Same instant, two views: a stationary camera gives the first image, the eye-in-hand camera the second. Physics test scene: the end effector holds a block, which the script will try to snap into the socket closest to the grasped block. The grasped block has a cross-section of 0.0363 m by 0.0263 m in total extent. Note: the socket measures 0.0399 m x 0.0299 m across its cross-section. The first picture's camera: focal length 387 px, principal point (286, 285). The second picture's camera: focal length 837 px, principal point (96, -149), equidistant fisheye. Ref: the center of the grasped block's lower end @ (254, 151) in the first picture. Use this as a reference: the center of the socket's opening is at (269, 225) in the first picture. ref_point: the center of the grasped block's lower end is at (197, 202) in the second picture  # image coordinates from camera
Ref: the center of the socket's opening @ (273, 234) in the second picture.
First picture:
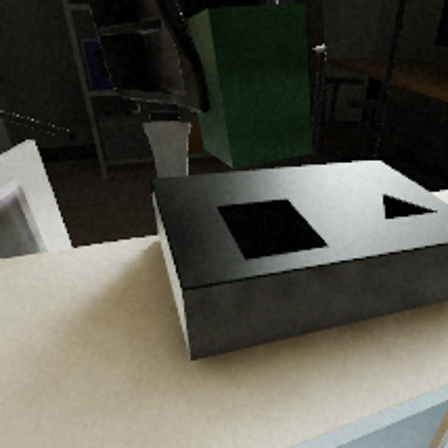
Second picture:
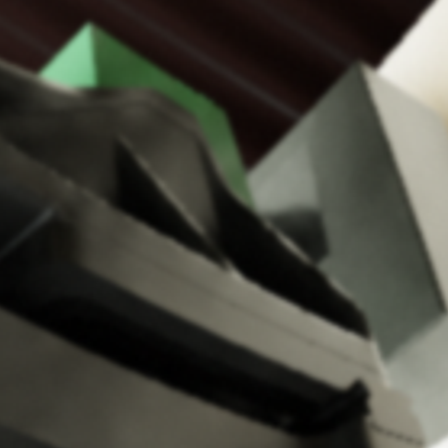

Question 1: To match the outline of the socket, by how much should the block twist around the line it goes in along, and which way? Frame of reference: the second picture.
Clockwise, 3°.
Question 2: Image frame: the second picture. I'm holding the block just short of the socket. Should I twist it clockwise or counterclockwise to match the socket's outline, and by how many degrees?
Clockwise, 3 degrees.
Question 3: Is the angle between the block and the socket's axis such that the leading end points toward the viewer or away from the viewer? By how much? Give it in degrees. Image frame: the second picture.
away, 10 degrees
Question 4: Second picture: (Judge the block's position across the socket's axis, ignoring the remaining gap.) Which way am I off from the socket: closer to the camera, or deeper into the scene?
Closer to the camera.
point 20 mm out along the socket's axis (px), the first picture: (271, 172)
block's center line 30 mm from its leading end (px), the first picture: (241, 49)
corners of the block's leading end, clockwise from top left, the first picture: (204, 149), (269, 137), (312, 153), (233, 168)
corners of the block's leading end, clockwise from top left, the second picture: (146, 184), (225, 111), (261, 225), (166, 301)
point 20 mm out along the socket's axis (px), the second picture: (204, 196)
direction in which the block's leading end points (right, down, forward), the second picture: [0.77, 0.59, 0.26]
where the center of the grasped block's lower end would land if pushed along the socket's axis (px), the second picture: (286, 250)
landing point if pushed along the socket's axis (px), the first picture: (253, 215)
